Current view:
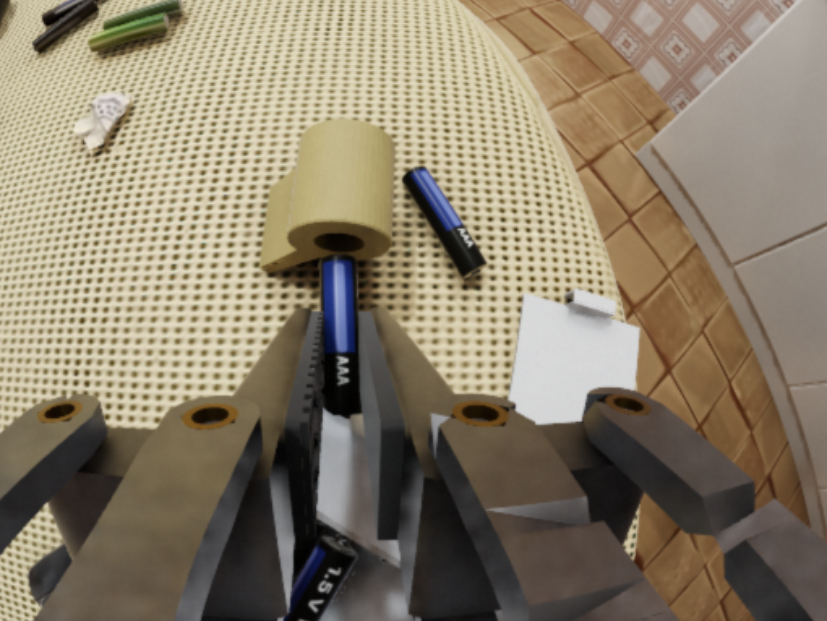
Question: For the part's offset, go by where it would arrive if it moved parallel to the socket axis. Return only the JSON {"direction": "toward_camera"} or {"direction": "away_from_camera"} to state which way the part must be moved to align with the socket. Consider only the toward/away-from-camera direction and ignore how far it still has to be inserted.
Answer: {"direction": "toward_camera"}
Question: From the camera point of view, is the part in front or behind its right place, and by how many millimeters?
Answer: Behind, 2 mm
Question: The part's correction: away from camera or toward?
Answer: Toward the camera.
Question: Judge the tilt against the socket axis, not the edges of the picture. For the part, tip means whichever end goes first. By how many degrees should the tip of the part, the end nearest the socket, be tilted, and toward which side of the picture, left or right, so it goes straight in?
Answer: 6° to the right
